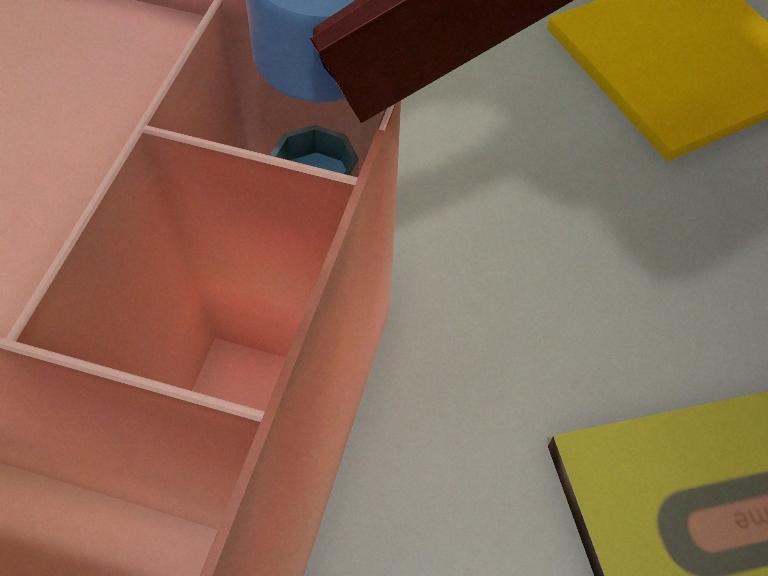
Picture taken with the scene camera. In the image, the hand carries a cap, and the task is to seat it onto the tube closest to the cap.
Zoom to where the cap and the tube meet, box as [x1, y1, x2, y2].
[170, 0, 460, 290]
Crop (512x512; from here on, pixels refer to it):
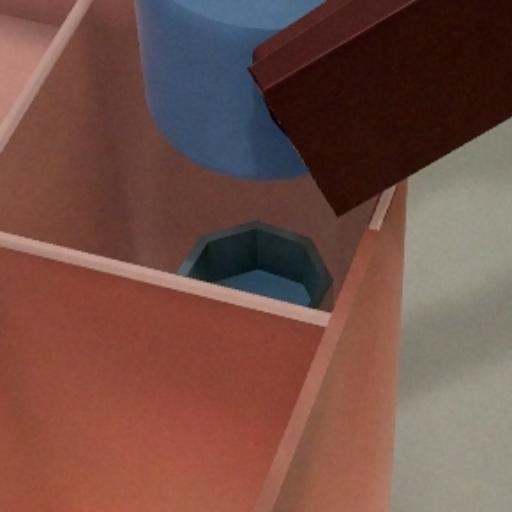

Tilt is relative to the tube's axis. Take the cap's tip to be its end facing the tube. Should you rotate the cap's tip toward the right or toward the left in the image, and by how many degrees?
Toward the right, 3°

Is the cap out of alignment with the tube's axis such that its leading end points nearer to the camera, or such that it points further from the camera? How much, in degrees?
2° nearer

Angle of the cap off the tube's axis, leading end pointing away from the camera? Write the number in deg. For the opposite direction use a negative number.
-2

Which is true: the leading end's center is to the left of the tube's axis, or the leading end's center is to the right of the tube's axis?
Right
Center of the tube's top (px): [253, 278]
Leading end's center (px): [260, 108]
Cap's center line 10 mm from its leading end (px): [262, 36]
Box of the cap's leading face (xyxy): [148, 36, 370, 186]
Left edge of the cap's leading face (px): [148, 106]
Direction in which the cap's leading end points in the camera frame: [-0.09, 0.56, 0.82]
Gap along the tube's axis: 28.8 mm
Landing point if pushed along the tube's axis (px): [267, 274]
